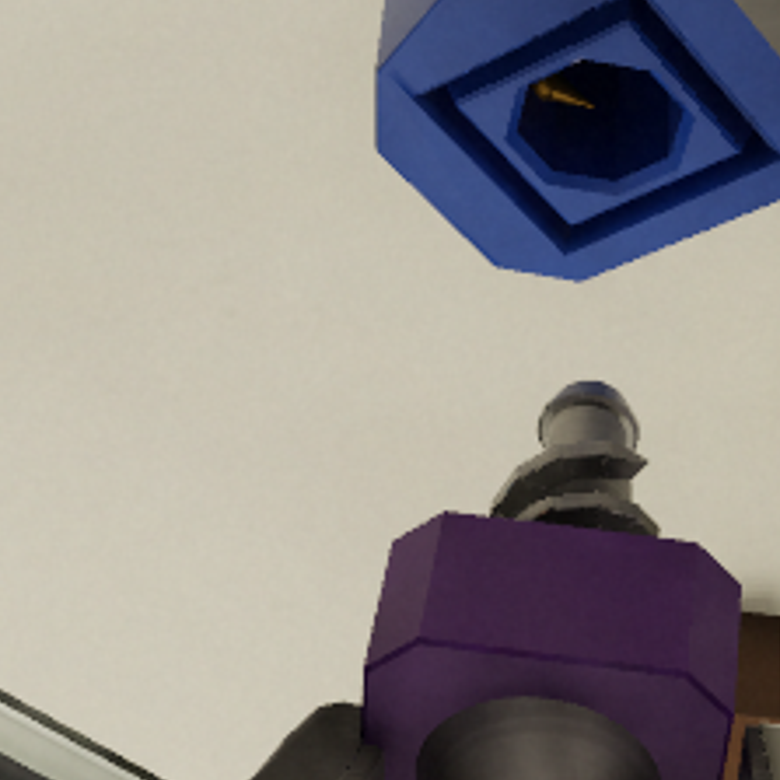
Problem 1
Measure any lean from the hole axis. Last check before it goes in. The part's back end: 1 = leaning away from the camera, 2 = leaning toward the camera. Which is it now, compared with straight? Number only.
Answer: 2
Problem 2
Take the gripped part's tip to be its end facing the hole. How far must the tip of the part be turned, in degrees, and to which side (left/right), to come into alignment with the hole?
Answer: 4 degrees, left
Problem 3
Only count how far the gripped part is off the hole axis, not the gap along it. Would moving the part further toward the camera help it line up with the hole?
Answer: Yes
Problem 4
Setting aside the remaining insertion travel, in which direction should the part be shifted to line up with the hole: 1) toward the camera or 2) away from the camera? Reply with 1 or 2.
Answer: 1
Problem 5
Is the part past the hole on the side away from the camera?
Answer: Yes
